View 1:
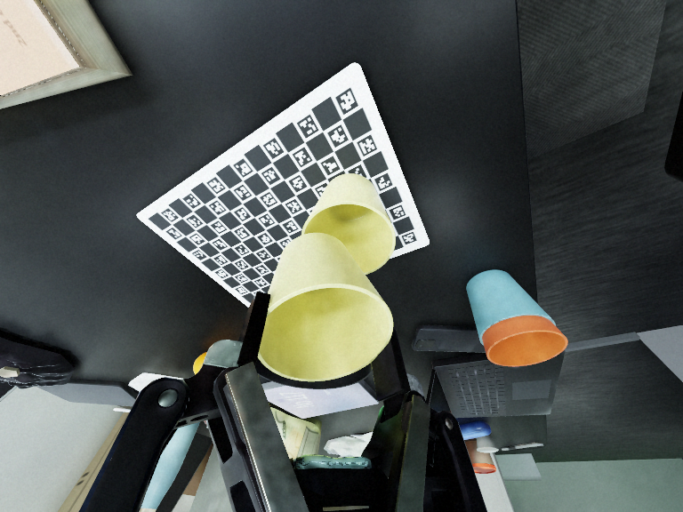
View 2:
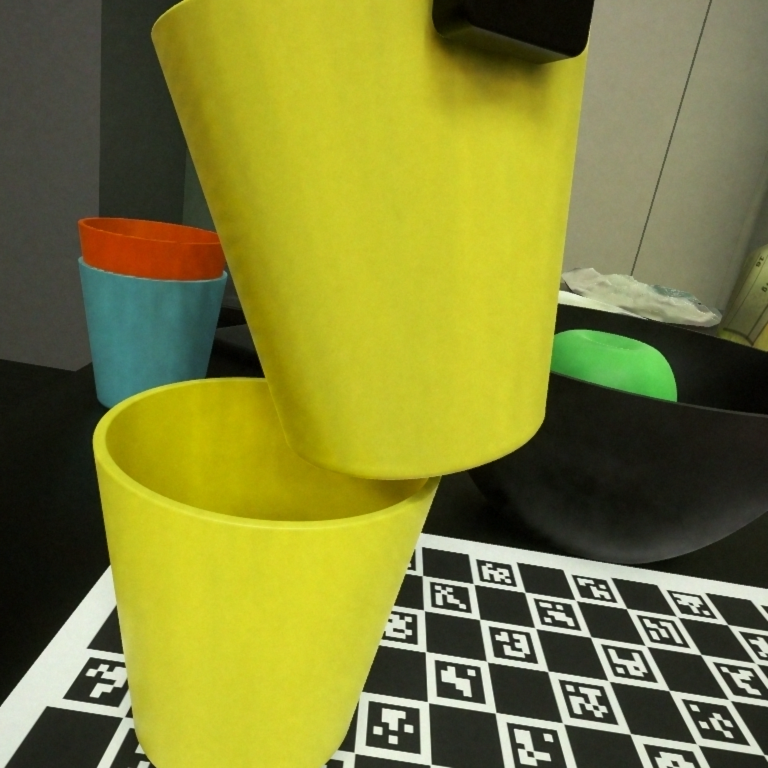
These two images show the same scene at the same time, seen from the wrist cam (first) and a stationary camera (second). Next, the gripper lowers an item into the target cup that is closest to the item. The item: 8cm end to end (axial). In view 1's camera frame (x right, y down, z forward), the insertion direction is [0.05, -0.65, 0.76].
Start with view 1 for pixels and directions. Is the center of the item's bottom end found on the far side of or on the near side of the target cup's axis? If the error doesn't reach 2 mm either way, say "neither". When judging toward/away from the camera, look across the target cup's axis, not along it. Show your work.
View 1: leading end at (315, 262), target cup at (347, 244)
View 2: leading end at (413, 421), target cup at (278, 434)
Let g be the gap along the axis, d the offset away from view 1's camera, and s the offset to the right in view 1
s ≈ -24.9 mm
In view 1 it looks 17.2 mm out along the axis: 0.61 g + 0.79 d + 0.08 s = 17.2
In view 2 it looks 5.9 mm out along the axis: 0.91 g + 0.29 d + 0.29 s = 5.9
Solving: g = 8.9 mm, d = 17.5 mm
Final answer: Far side
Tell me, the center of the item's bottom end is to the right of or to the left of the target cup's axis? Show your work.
Leading end at (315, 262), target cup at (347, 244)
Gap along the axis ≈ 8.9 mm
Pushed straight in, it lands at (316, 255)
Its miss has a component of 29.4 px left
Scale that way ≈ 1.18 px/mm
Offset = 29.4 / 1.18 = 24.9 mm
Final answer: Left
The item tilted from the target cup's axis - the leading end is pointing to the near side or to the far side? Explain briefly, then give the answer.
If it were straight, the item would be seen about 43° from end-on
It's seen about 33° from end-on
Its rear end leans 43 - 33 = 10° to the near side, so its leading end points to the far side
Final answer: Far side
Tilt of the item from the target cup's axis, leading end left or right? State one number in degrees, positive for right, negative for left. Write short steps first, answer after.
Leading end at (315, 262)
50 mm back along its center line: (321, 303)
If it were straight, that would be at (305, 311)
The difference has a component of 15.0 px right
At about 1.49 px/mm, that's 15.0 / 1.49 = 10.1 mm
Its rear end leans asin(10.1 / 50) = 12° that way, so its leading end points left
Final answer: -12
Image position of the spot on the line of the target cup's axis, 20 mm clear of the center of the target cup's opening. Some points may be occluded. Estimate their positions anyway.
(347, 260)
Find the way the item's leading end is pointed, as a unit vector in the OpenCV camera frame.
[-0.17, -0.51, 0.84]
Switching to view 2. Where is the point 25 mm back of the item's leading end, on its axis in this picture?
(402, 314)
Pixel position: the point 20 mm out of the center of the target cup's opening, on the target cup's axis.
(287, 352)
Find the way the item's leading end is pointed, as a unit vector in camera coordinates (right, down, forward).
[0.11, 0.94, 0.33]
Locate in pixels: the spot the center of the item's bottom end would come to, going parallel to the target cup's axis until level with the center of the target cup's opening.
(406, 456)
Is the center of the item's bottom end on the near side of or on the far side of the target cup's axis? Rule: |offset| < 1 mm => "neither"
Near side
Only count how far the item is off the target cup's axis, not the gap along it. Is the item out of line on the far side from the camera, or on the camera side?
On the camera side, 1.9 mm.
